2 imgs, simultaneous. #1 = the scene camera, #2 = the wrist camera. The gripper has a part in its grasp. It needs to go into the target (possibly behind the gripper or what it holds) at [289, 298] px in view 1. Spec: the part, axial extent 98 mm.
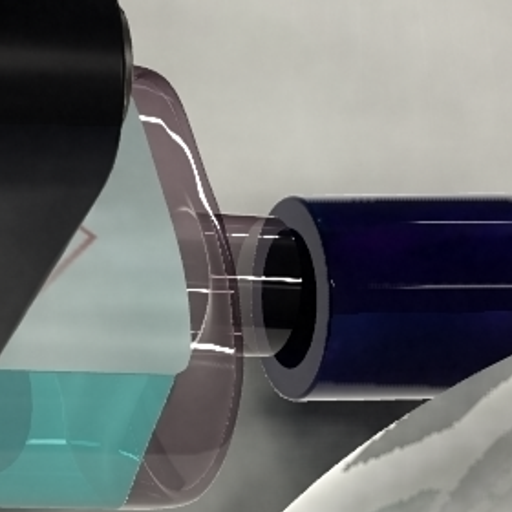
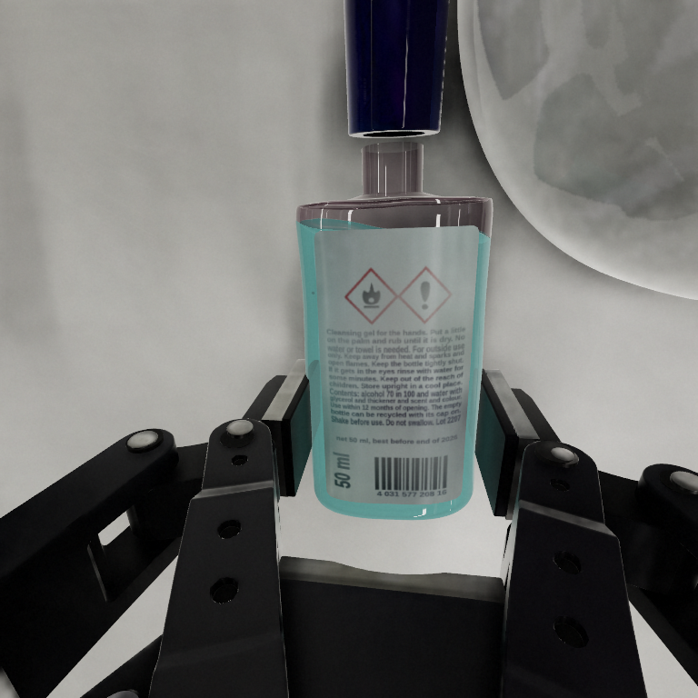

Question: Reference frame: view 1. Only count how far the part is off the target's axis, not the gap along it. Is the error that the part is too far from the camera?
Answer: No

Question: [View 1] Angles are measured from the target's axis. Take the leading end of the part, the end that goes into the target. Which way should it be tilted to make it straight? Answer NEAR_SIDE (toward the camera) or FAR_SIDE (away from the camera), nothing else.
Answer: NEAR_SIDE

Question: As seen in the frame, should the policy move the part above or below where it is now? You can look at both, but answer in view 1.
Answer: Below

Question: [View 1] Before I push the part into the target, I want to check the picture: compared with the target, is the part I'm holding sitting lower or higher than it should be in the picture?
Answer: higher

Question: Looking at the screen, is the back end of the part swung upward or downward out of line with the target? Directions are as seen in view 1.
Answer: upward

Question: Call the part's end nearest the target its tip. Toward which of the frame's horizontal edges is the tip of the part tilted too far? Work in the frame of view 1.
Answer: Toward the bottom edge
